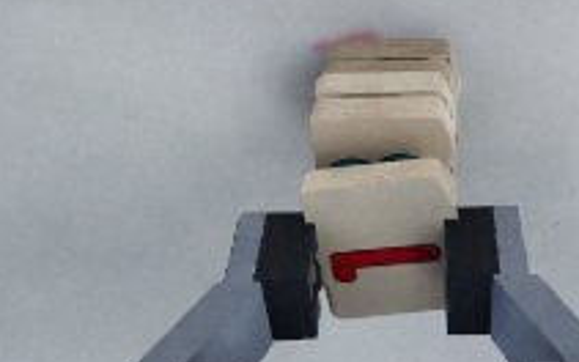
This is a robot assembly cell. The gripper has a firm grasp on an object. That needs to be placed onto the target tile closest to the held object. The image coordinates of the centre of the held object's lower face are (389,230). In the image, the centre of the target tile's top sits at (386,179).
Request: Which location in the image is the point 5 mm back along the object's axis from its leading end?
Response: (388,250)
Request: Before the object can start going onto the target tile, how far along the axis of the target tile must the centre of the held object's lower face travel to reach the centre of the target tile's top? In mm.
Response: 9.8 mm
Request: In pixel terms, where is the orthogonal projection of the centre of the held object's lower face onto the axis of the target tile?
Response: (384,219)
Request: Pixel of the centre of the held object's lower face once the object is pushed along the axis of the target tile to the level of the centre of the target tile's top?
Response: (390,190)
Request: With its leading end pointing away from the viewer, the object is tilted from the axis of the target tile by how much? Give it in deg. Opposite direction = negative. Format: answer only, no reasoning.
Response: 7.8
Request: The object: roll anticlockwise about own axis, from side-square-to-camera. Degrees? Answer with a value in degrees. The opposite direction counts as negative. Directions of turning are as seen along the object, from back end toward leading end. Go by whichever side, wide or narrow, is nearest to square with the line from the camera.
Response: 9.6
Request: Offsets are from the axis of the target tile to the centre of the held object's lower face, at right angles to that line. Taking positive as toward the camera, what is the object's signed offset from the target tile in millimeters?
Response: -3.6 mm
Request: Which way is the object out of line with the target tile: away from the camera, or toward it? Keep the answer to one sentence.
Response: It is out of line away from the camera.
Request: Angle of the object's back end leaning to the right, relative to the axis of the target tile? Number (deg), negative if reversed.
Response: 0.3
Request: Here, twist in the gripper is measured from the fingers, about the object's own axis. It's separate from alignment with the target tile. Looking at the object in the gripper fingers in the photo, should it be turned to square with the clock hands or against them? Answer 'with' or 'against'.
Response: with
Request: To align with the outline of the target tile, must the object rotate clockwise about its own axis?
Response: yes
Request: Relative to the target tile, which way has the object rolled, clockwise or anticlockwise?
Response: anticlockwise
